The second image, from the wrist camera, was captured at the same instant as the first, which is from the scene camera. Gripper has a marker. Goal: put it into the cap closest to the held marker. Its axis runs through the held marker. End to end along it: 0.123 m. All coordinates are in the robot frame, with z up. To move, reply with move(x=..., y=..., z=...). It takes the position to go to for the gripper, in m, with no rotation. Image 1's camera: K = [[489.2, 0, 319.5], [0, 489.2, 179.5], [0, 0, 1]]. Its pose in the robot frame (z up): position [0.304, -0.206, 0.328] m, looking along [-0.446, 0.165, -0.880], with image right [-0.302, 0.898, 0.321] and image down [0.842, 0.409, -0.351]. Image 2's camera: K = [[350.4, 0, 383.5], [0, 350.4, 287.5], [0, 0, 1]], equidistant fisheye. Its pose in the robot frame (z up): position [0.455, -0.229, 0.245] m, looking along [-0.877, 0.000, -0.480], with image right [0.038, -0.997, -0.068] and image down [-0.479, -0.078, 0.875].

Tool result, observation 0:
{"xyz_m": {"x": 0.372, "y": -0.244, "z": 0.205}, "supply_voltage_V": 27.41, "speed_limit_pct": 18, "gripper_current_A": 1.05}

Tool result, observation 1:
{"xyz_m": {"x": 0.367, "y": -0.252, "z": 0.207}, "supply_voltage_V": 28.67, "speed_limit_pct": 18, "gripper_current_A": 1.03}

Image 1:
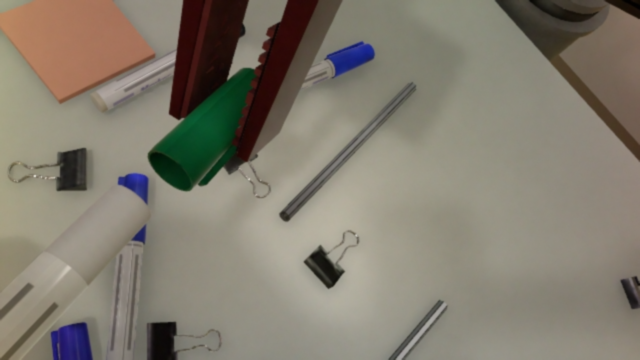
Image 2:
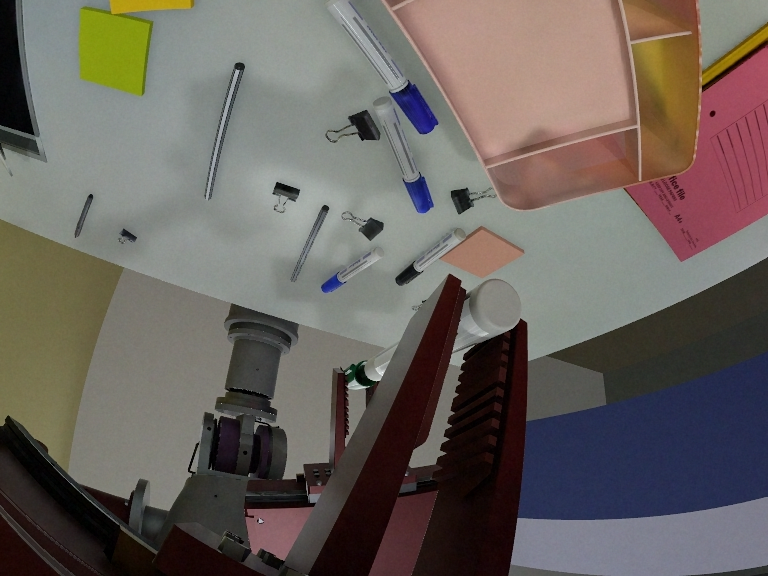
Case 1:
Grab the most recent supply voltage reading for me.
28.67 V

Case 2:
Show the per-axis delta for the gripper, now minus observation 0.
{"x": -0.005, "y": -0.008, "z": 0.002}

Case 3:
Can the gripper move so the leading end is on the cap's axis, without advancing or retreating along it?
move(x=0.367, y=-0.250, z=0.208)
